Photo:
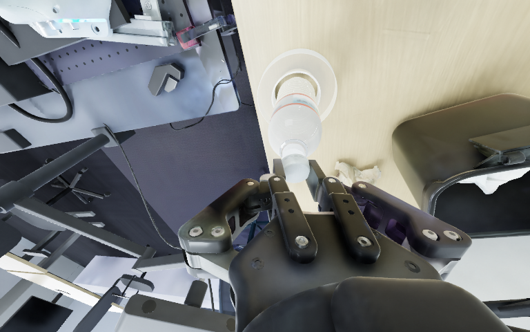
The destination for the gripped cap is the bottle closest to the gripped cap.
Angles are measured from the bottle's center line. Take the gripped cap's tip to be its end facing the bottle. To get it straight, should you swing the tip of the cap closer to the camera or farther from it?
farther
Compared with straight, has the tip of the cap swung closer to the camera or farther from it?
closer
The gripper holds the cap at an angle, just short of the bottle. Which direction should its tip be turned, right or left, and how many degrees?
Right, 8 degrees
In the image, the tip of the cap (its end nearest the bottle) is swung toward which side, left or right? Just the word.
left
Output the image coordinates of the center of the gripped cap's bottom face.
[294, 164]
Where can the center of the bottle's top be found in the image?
[293, 158]
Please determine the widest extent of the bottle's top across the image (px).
23 px
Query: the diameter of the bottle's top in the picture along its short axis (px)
18 px
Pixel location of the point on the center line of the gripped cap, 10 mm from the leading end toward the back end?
[295, 172]
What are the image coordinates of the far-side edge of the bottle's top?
[292, 167]
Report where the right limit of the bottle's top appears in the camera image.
[304, 158]
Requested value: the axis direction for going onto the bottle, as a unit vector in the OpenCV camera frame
[0.15, -0.62, 0.77]
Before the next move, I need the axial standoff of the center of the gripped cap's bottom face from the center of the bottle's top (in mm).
8.7 mm
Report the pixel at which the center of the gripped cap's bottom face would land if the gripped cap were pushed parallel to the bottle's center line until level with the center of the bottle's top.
[294, 159]
